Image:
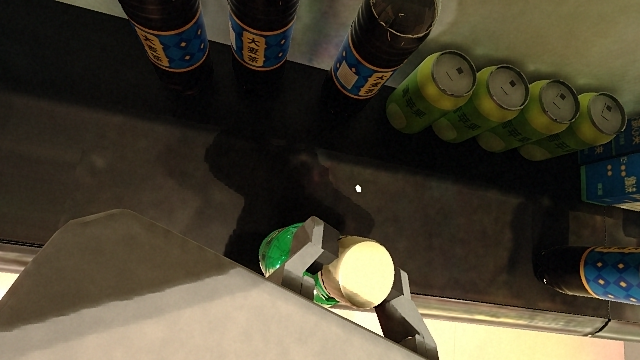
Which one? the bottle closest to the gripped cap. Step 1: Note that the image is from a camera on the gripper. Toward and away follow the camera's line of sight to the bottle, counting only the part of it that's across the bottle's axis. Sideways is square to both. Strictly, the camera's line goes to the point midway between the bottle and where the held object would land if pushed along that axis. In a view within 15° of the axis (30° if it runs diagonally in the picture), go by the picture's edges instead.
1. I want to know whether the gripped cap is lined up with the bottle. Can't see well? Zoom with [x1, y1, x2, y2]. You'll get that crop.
[270, 200, 390, 320]
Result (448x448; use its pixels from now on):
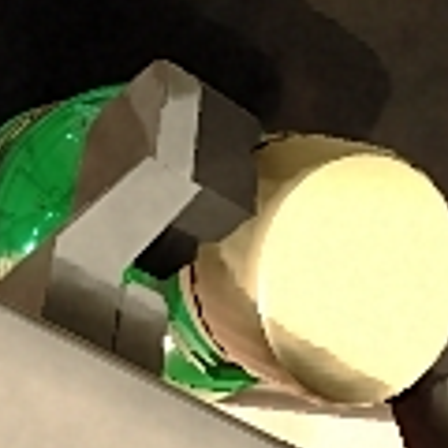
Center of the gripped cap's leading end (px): (285, 252)
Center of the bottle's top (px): (257, 288)
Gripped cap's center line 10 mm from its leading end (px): (326, 264)
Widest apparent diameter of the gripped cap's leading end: 244 px
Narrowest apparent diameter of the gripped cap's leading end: 205 px
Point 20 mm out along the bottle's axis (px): (304, 306)
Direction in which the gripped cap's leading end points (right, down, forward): [-0.42, 0.09, 0.90]
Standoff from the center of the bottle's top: 6.1 mm
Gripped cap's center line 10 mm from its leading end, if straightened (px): (310, 258)
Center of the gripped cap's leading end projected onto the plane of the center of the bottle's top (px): (272, 248)
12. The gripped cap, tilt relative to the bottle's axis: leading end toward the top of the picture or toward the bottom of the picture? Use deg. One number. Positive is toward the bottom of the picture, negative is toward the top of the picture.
0
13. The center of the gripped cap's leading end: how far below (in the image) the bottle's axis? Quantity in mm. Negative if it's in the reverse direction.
-5.4
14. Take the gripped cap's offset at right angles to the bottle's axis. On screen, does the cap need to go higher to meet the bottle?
No
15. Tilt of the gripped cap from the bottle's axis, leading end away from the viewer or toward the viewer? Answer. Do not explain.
Toward
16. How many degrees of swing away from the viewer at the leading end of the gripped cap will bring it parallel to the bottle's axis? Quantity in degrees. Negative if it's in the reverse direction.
13
